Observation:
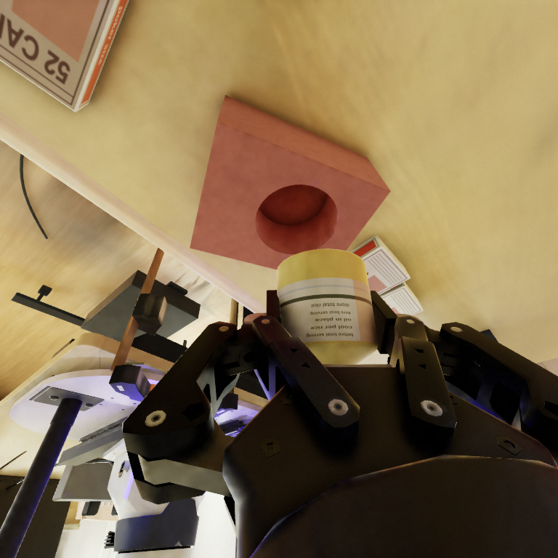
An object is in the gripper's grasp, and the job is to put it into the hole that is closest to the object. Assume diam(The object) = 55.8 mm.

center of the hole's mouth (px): x=296, y=223
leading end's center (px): x=319, y=267
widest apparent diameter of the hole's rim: 84 px
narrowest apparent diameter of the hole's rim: 69 px
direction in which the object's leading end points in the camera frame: [-0.01, -0.92, 0.39]
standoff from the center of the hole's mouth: 35.5 mm
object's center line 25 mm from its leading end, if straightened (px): x=327, y=297
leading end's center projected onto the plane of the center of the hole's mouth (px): x=311, y=233
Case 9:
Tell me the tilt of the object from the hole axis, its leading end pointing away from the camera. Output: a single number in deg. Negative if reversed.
-20
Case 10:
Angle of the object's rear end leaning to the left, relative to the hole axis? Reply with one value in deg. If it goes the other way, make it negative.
7
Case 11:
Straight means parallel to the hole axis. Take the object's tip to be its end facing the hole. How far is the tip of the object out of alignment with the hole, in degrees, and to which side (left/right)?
7 degrees, right
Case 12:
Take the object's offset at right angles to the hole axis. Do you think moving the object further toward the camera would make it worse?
No
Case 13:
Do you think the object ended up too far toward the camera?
No
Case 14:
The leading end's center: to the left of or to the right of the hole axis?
right
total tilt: 21°
